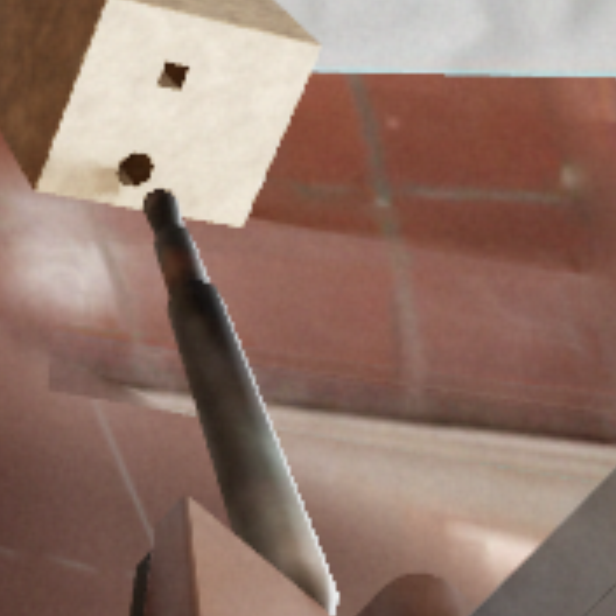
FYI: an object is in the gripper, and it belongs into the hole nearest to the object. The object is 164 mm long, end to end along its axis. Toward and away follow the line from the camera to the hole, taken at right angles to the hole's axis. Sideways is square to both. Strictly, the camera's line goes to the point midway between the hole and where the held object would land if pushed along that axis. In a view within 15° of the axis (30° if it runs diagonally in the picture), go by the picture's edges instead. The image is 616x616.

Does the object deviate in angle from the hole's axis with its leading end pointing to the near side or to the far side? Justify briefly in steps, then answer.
Leading end at (159, 203)
50 mm back along its center line: (197, 313)
If it were straight, that would be at (269, 361)
The difference has a component of 69.5 px to the near side
At about 4.82 px/mm, that's 69.5 / 4.82 = 14.4 mm
Its rear end leans asin(14.4 / 50) = 17° that way, so its leading end points to the far side
Answer: Far side
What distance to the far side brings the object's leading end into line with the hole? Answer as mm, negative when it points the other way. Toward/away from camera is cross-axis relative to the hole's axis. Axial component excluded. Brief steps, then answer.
Leading end at (159, 203), hole at (135, 169)
Gap along the axis ≈ 10.6 mm
Pushed straight in, it lands at (140, 175)
Its miss has a component of 7.8 px to the far side
Scale that way ≈ 4.29 px/mm
Offset = 7.8 / 4.29 = 1.8 mm
Answer: -1.8
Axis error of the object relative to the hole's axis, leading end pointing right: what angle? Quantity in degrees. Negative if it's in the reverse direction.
6
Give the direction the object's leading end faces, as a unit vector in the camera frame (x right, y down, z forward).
[-0.05, -0.31, 0.95]
